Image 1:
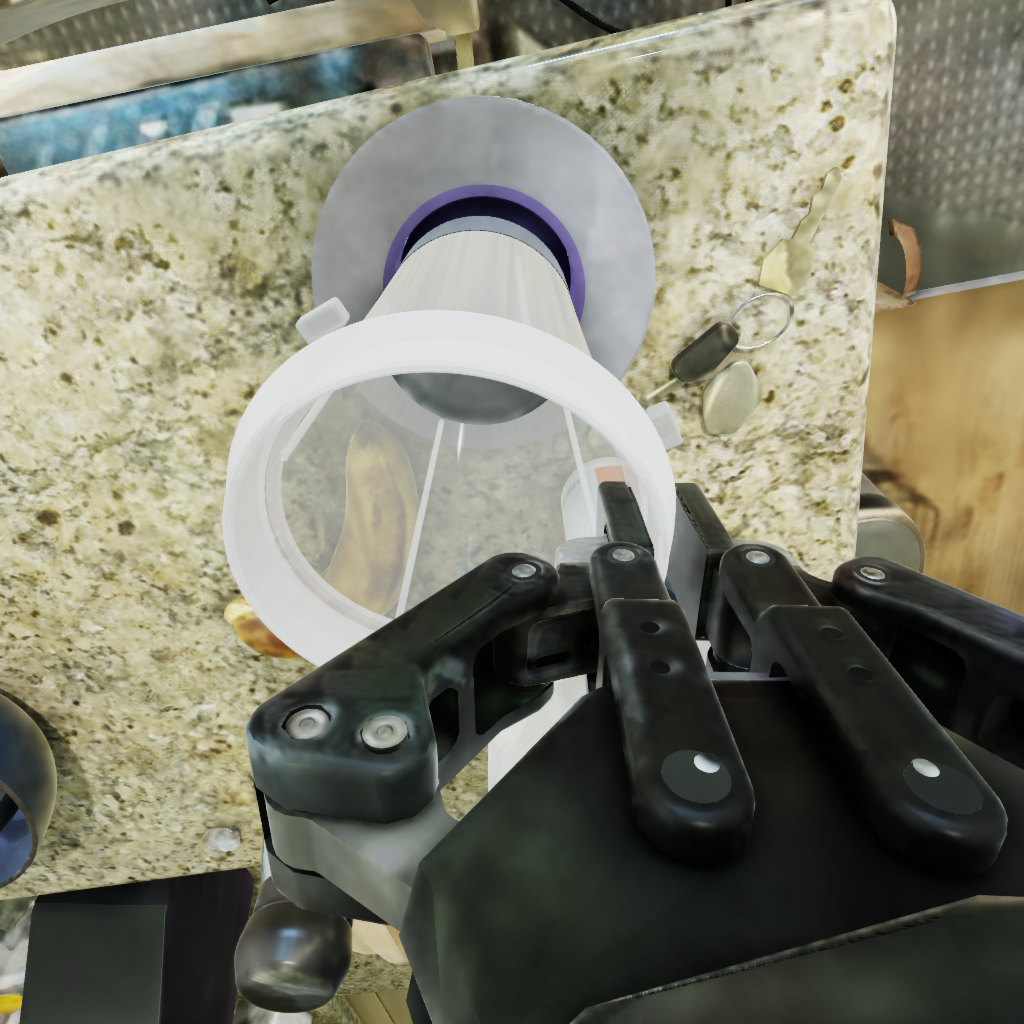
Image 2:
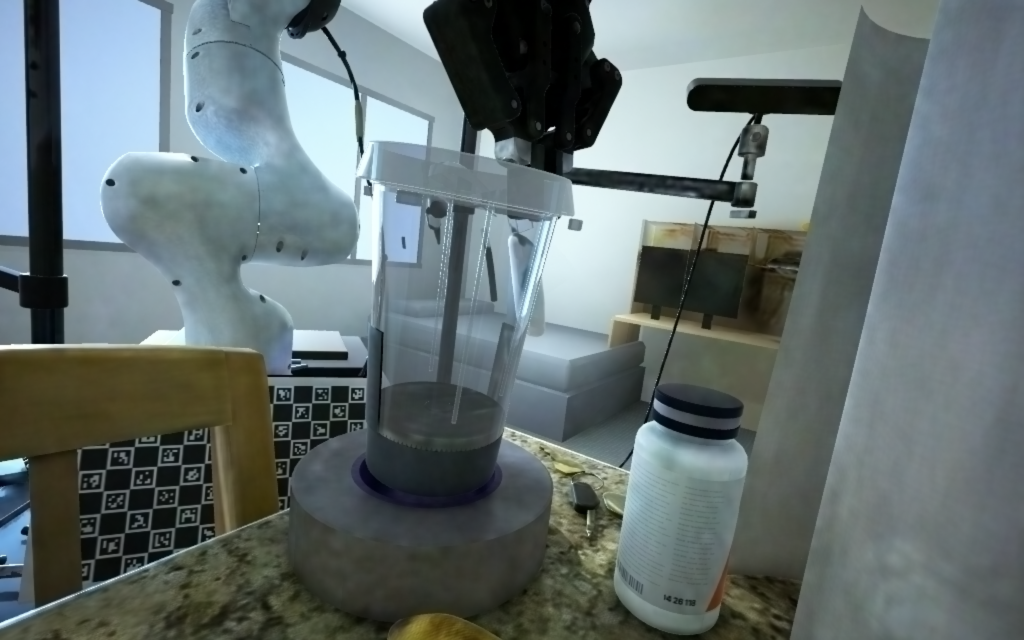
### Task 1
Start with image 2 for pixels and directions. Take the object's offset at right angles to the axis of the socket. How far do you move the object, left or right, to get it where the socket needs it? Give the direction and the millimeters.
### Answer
1.0 mm left

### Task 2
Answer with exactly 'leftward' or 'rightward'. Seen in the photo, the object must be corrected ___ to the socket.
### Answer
leftward

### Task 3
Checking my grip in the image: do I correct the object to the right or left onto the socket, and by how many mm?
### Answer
Left, 1.0 mm

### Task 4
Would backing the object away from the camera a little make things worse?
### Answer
No

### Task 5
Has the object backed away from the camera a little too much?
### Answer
No

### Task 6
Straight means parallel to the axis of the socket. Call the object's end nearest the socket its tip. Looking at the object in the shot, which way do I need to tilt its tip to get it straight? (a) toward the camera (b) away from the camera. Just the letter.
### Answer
a

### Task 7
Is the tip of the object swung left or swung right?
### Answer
It's swung left.

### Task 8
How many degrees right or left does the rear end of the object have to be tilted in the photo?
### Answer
2° left.

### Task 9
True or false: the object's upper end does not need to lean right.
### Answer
true
